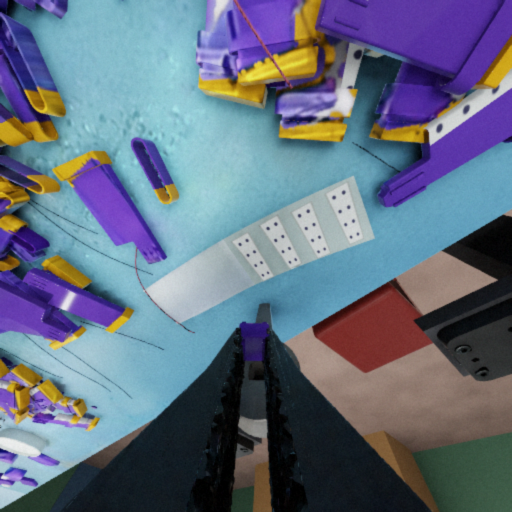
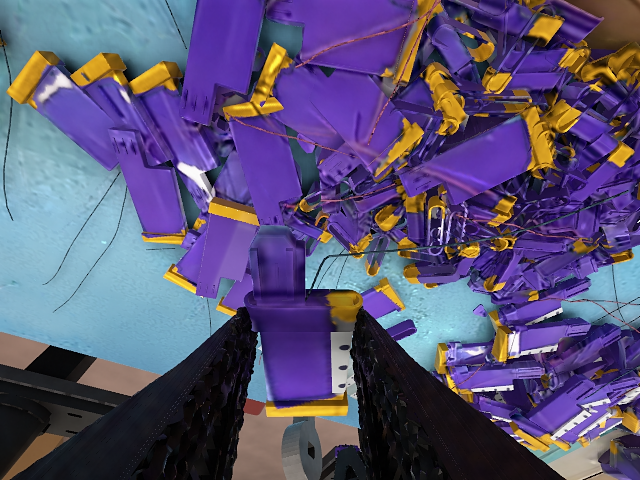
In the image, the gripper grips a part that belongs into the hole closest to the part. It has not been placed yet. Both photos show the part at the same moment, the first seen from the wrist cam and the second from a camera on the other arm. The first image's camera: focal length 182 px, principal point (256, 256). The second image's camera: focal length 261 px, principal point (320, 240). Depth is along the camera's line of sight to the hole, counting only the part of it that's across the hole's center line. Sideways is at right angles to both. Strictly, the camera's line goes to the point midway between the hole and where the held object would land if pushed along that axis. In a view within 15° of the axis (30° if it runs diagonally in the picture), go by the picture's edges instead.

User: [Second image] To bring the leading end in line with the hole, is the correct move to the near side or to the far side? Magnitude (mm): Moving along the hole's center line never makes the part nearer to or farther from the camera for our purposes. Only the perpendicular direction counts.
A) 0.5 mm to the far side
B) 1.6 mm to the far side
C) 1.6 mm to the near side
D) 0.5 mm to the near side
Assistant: B
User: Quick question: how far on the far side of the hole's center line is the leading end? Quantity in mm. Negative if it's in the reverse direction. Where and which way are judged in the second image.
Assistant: -1.6
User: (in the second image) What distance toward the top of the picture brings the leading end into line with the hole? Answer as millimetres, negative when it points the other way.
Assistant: 7.1
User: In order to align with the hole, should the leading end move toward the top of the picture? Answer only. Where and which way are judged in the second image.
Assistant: Yes
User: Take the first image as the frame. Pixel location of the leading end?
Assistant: (254, 354)
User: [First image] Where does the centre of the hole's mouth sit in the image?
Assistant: (260, 370)
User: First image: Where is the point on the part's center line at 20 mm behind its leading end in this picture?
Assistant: (254, 334)
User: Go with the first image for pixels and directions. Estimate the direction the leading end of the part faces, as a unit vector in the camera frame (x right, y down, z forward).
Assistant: [0.00, 0.80, 0.59]
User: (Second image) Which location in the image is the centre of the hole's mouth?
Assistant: (311, 450)
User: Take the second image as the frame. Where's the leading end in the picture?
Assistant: (336, 453)
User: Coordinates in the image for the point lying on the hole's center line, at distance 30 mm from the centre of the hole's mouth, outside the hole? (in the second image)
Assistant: (338, 443)
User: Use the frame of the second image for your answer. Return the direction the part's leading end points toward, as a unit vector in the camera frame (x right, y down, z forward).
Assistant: [-0.95, 0.16, 0.26]
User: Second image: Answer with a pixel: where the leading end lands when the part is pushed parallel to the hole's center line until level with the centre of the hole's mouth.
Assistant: (311, 459)
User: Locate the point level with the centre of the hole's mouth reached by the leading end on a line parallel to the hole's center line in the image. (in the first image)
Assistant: (261, 382)
